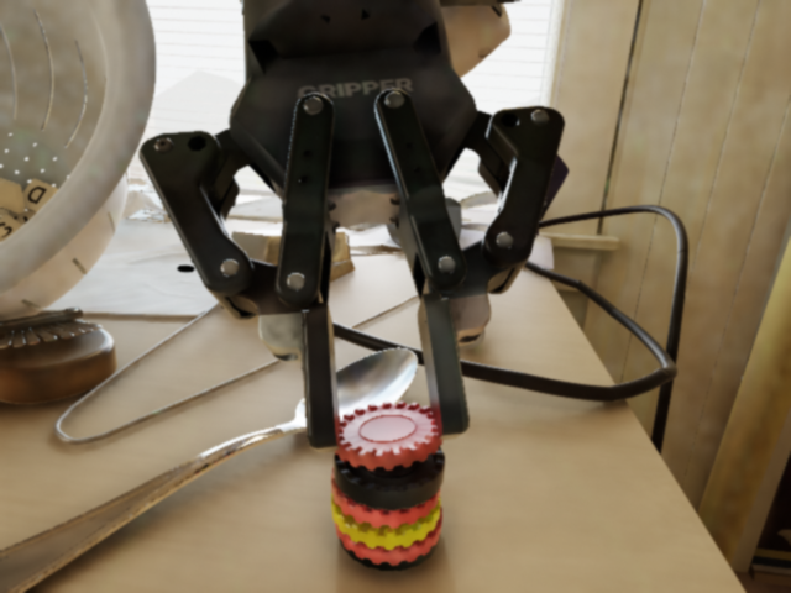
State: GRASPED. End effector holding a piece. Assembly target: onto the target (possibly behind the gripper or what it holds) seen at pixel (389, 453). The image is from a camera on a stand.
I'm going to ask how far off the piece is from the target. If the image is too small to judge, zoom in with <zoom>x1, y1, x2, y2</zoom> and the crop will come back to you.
<zoom>260, 340, 460, 540</zoom>
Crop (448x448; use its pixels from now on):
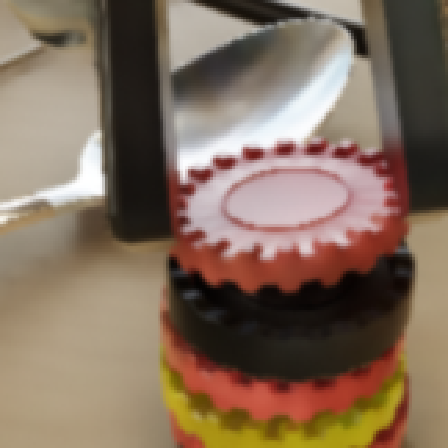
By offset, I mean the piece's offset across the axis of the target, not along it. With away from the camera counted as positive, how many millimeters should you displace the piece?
-2.5 mm
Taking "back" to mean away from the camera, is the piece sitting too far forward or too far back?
too far back
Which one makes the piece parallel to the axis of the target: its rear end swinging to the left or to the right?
Right
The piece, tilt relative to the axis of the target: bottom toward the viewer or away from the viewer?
Toward
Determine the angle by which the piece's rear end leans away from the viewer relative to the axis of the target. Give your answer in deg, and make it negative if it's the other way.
6
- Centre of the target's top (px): x=291, y=255
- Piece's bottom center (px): x=288, y=225
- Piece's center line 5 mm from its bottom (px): x=285, y=190
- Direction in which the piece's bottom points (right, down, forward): [0.08, 0.98, 0.20]
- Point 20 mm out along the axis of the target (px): x=298, y=116
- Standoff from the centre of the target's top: 2.6 mm
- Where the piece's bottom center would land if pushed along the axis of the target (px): x=288, y=242
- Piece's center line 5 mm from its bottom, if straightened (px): x=290, y=192
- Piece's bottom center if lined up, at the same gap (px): x=292, y=237
